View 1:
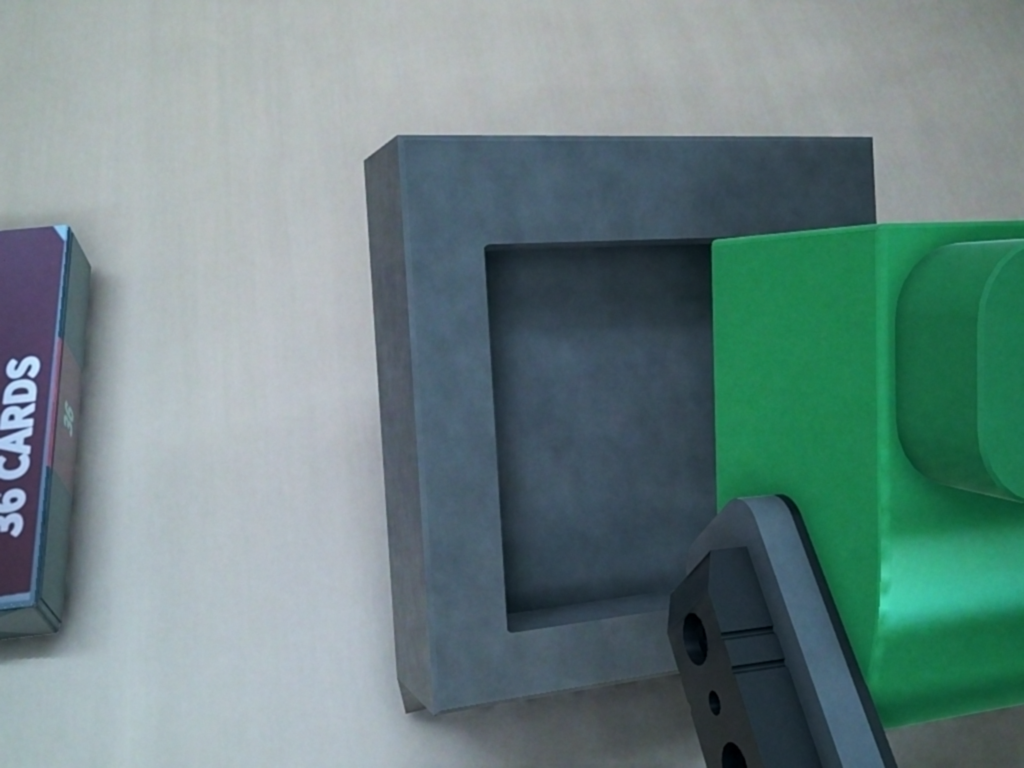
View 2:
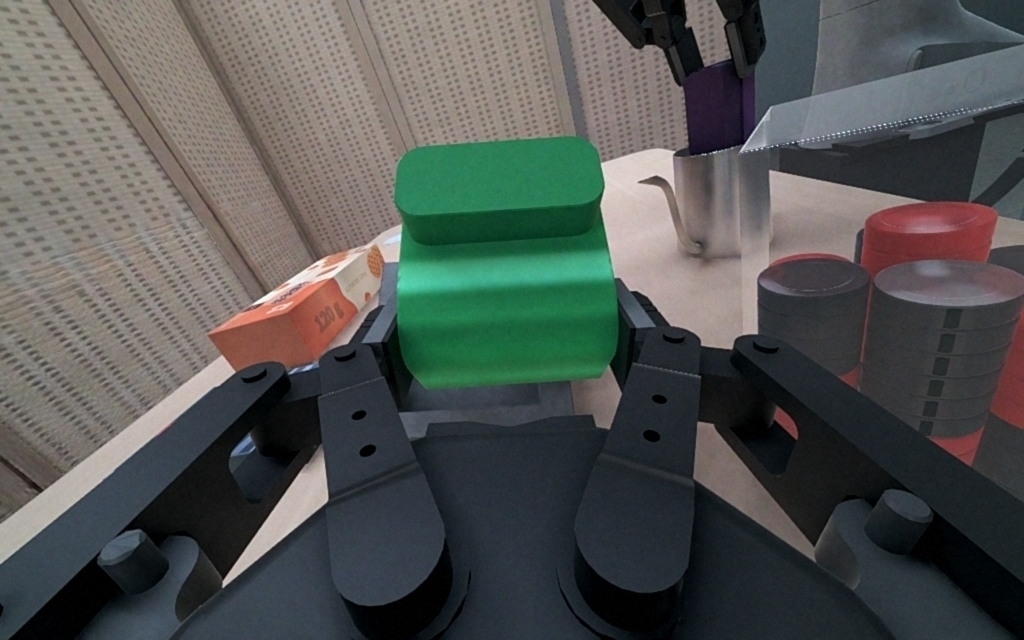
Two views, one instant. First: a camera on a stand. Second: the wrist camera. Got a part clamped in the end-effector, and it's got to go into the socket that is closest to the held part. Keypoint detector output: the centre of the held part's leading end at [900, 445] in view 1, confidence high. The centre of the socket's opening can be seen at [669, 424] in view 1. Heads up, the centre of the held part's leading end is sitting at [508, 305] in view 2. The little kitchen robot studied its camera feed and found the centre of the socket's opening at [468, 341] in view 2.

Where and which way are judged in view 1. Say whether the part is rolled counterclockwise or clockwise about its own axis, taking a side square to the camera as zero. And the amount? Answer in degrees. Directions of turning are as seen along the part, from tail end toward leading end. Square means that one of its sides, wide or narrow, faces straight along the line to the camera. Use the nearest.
14° counterclockwise
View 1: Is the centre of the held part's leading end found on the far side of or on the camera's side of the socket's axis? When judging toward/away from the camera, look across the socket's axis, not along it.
Far side
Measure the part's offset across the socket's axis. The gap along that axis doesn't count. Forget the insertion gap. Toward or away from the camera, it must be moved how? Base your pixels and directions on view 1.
Toward the camera
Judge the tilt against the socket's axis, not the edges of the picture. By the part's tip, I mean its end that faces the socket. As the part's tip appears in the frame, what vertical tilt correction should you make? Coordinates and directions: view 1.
Tip tilted down
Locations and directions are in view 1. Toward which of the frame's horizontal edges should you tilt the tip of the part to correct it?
Toward the bottom edge
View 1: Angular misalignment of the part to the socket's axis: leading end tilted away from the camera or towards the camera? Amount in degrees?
1° away
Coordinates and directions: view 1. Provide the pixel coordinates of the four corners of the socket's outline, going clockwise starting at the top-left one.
[483, 244], [816, 234], [833, 584], [507, 633]
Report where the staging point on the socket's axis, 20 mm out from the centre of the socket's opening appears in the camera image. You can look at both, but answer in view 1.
[729, 430]
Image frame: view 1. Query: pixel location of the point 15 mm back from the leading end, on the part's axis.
[970, 459]
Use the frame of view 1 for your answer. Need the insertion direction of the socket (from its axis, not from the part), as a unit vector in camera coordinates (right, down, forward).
[-0.34, -0.01, 0.94]
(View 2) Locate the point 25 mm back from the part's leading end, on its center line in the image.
[505, 270]
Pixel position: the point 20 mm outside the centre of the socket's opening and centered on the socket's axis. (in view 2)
[463, 321]
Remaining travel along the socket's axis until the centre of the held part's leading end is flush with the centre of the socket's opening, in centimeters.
3.61 cm
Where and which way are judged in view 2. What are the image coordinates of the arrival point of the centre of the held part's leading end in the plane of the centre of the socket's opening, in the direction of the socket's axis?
[509, 344]
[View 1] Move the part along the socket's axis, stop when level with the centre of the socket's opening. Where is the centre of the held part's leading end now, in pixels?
[767, 432]
